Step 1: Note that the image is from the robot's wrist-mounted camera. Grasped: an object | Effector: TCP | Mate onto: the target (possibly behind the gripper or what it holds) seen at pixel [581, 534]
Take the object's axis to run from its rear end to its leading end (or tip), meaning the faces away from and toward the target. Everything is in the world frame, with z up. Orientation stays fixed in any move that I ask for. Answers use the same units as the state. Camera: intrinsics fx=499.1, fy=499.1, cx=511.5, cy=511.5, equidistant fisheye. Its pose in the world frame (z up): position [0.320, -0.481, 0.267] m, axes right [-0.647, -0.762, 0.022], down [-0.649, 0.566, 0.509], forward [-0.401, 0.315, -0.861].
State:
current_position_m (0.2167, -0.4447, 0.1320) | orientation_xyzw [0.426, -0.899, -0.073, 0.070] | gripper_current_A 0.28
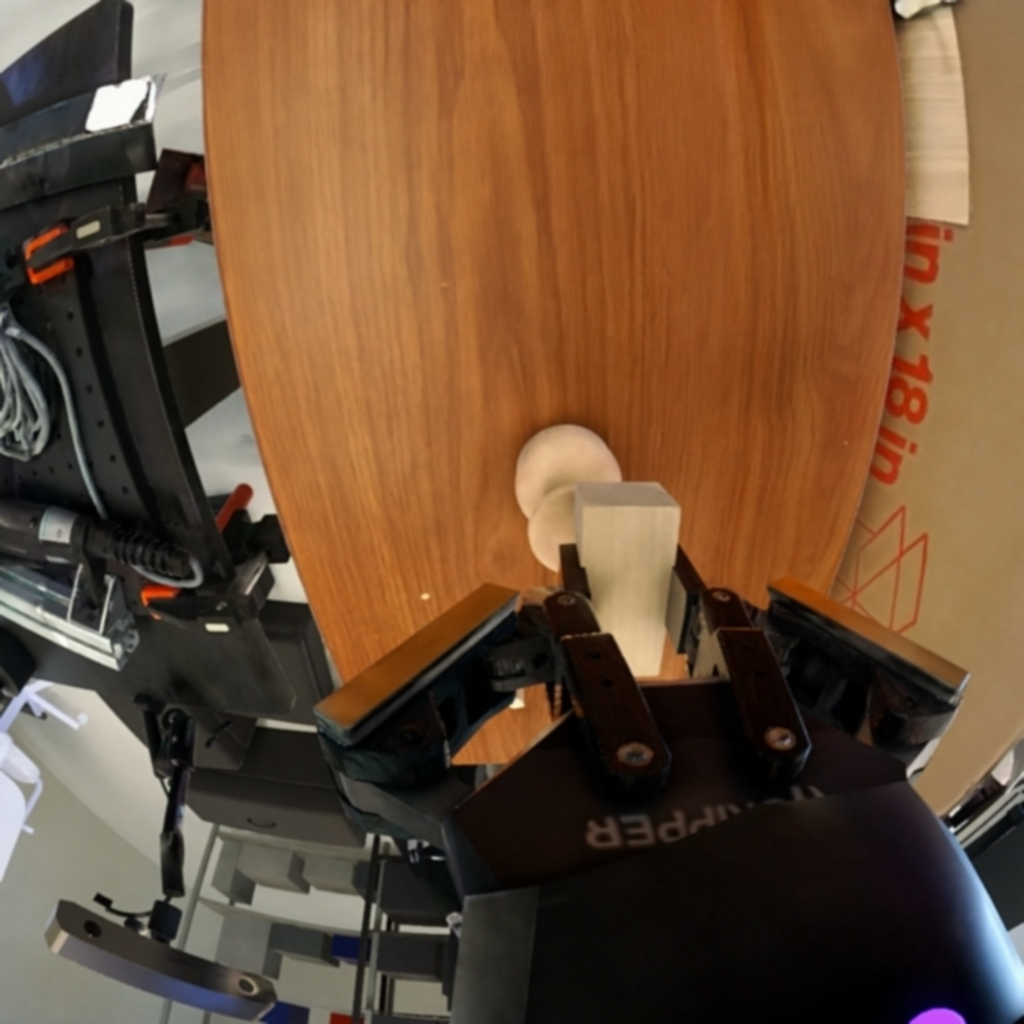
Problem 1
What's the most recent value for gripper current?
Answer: 0.28 A
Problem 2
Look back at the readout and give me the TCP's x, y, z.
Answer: (0.2167, -0.4447, 0.1320)
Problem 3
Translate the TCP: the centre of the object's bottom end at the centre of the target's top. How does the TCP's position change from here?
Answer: (0.0075, 0.0059, -0.0158)
